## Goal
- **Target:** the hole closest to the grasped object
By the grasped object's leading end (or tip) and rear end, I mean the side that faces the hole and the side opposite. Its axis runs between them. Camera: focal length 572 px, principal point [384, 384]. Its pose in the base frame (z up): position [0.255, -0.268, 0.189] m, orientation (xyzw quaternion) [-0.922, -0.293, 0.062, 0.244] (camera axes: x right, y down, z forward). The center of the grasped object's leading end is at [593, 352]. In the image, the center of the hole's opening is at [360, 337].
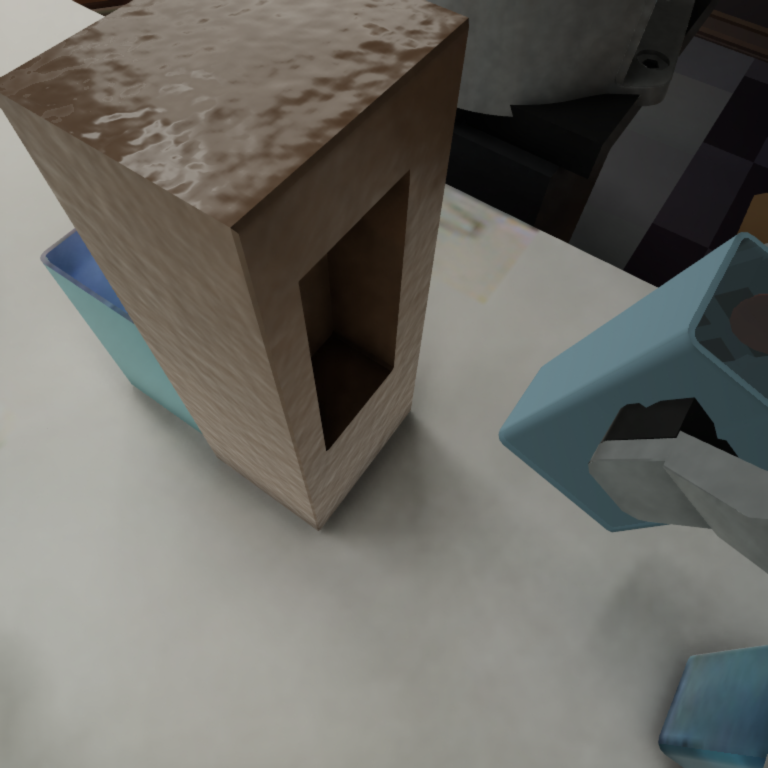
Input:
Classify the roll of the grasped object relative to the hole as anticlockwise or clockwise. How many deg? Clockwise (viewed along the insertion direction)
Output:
clockwise, 1 degree

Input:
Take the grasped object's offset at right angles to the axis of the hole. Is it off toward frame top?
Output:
Yes

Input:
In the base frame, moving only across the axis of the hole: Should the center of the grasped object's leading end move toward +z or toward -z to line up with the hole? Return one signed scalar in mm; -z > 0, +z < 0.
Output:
-3.5

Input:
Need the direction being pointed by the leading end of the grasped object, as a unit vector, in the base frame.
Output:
[-0.96, 0.01, 0.29]

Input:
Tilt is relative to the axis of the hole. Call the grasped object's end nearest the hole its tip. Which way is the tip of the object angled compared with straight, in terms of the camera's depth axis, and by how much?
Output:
Toward the camera, 14°

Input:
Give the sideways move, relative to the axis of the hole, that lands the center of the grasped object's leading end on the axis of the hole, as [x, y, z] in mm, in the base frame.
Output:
[0.0, -29.1, 3.5]

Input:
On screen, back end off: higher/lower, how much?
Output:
Lower, 10°

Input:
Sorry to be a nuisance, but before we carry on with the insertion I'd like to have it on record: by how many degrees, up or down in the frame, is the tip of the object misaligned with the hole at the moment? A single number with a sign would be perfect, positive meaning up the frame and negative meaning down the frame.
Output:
+10°

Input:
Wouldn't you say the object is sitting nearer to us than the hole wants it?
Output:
No

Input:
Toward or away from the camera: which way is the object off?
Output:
Away from the camera

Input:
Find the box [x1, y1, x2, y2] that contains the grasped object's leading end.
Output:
[493, 227, 740, 437]

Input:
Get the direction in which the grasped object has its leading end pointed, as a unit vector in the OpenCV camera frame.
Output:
[-0.77, -0.63, 0.00]

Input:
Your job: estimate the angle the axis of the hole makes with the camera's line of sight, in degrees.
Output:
71 degrees

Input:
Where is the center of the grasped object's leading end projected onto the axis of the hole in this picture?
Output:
[537, 444]

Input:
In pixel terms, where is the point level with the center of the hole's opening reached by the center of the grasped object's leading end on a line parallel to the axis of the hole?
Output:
[431, 264]

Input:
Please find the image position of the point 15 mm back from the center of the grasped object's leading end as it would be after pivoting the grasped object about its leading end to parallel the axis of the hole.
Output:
[656, 387]
